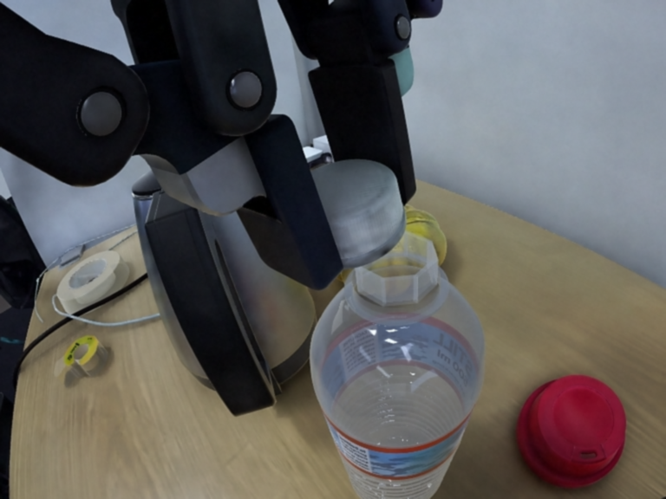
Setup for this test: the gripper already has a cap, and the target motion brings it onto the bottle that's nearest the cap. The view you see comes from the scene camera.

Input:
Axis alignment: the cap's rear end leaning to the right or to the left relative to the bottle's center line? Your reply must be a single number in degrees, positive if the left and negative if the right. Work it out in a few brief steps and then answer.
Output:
Leading end at (349, 228)
10 mm back along its center line: (339, 195)
If it were straight, that would be at (343, 191)
The difference has a component of 4.7 px to the left
At about 4.26 px/mm, that's 4.7 / 4.26 = 1.1 mm
Its rear end leans asin(1.1 / 10) = 6° that way, so its leading end points to the right
Final answer: 6
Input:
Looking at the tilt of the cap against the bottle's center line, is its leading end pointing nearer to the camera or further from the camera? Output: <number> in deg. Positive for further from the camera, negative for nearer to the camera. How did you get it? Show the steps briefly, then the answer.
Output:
Leading end at (349, 228)
10 mm back along its center line: (339, 195)
If it were straight, that would be at (343, 191)
The difference has a component of 2.6 px nearer to the camera
At about 1.8 px/mm, that's 2.6 / 1.8 = 1.4 mm
Its rear end leans asin(1.4 / 10) = 8° that way, so its leading end points further from the camera
Final answer: 8
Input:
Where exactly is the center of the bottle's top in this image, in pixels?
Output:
(395, 253)
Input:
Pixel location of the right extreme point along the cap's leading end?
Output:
(406, 217)
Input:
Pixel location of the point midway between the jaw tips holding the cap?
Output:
(343, 228)
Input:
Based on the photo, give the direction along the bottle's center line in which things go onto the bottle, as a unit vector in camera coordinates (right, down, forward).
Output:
[0.15, 0.82, 0.56]
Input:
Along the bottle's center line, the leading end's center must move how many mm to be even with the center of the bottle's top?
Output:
10.2 mm
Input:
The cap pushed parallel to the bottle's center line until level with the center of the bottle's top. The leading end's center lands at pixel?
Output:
(353, 260)
